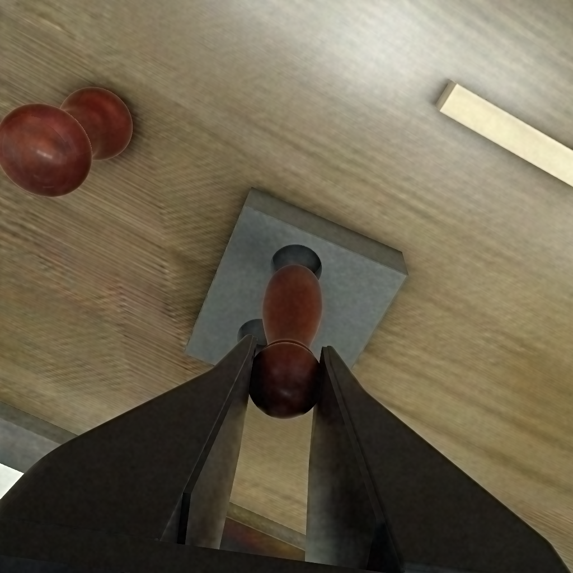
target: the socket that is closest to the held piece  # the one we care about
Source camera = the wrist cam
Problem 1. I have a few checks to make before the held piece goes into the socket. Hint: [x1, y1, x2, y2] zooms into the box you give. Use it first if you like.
[170, 190, 470, 490]
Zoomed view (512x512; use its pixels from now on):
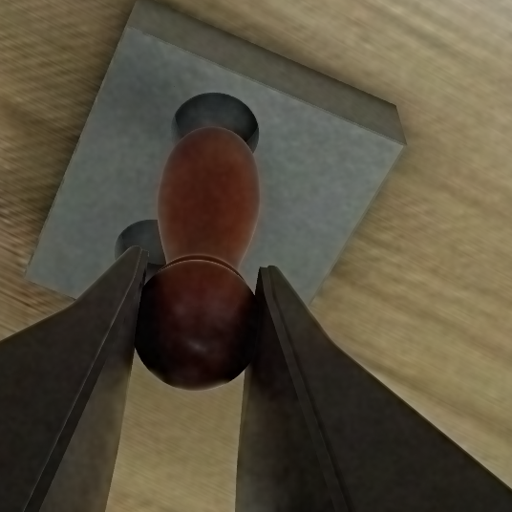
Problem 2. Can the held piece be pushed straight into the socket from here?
Not yet. Tilt the held piece's tail end 7 degrees to the far side, pivoting on its leading end. Shift the held piece 2 mm to the far side. Then push it straight in.
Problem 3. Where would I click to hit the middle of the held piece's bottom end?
(212, 164)
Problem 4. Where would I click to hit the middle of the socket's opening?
(214, 133)
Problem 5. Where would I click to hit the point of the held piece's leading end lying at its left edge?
(171, 158)
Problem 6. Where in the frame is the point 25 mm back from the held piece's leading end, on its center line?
(207, 212)
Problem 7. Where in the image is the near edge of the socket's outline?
(219, 92)
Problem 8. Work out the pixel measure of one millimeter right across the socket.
4.6
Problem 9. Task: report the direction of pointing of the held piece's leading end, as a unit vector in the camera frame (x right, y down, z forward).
[0.05, -0.34, 0.94]
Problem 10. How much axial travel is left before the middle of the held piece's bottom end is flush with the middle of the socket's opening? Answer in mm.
17 mm
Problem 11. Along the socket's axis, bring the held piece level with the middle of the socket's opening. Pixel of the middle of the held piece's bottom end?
(217, 127)
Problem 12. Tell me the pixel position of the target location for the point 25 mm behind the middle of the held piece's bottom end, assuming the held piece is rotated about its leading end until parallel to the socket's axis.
(204, 228)
